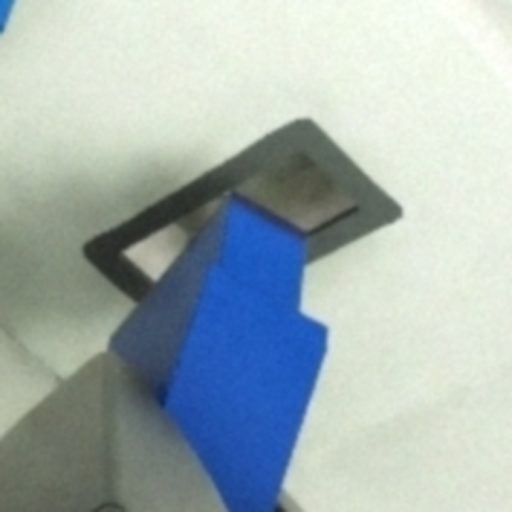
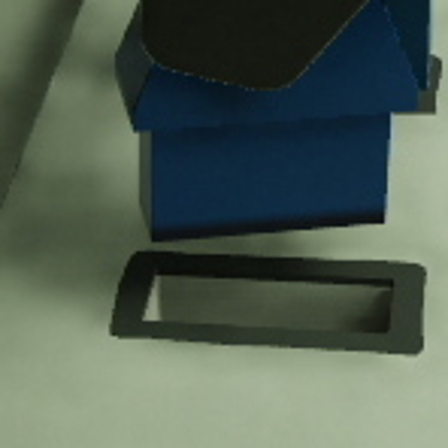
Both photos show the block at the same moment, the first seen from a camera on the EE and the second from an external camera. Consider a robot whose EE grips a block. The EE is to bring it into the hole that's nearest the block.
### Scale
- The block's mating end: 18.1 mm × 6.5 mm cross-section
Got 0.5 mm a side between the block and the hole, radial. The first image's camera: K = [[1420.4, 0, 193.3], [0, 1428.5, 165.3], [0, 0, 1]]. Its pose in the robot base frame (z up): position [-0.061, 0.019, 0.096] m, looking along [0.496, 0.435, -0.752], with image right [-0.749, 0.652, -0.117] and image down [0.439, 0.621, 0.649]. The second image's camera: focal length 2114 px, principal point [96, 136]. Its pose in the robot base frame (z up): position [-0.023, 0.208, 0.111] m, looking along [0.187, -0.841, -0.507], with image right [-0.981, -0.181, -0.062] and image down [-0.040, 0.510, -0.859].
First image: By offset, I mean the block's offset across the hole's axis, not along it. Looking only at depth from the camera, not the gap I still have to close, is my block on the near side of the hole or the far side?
It's on the near side.

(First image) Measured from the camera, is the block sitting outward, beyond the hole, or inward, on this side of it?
Inward

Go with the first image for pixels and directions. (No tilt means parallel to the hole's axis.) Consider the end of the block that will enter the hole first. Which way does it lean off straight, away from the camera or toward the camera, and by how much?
Away from the camera, 4°

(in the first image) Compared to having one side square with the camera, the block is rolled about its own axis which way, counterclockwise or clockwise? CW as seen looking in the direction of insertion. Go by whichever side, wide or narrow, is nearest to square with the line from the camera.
clockwise

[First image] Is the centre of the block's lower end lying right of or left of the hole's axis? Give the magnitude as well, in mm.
left, 1.7 mm

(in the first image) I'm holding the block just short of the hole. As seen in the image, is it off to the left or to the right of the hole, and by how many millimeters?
To the left, 1.7 mm

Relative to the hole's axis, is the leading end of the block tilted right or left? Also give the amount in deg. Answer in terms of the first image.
right, 1°

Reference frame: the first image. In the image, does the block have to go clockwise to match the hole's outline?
Yes.

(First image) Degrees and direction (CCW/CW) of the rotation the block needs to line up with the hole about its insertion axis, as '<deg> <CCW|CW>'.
18 CW
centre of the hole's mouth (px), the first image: [235, 233]
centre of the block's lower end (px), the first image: [204, 287]
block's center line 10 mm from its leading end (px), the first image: [187, 383]
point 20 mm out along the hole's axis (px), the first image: [207, 434]
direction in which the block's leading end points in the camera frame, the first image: [0.13, -0.60, 0.79]
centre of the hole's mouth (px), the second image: [268, 299]
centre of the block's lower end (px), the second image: [260, 212]
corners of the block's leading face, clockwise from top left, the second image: [138, 201], [365, 182], [385, 223], [151, 242]
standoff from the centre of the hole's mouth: 7.0 mm
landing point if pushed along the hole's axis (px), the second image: [262, 286]
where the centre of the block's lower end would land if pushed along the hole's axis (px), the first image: [214, 223]

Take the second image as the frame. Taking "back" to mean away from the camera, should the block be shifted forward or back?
forward

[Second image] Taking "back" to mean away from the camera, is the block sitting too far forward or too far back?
too far back

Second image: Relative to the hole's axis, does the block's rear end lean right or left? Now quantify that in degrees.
right, 2°
